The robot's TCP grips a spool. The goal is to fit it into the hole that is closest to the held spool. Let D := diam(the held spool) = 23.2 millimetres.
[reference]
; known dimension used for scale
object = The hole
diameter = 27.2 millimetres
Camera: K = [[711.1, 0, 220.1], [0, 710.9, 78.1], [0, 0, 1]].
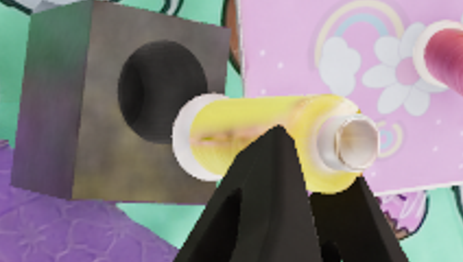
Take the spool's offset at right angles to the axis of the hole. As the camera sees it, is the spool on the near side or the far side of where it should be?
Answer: the far side
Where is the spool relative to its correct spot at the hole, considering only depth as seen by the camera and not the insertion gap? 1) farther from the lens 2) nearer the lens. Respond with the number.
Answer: 1
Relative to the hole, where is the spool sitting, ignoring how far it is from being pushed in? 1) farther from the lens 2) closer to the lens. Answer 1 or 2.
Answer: 1
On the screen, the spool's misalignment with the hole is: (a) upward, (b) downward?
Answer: (b) downward
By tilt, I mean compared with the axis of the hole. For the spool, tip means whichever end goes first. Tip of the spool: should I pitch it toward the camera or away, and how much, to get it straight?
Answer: Toward, 10°
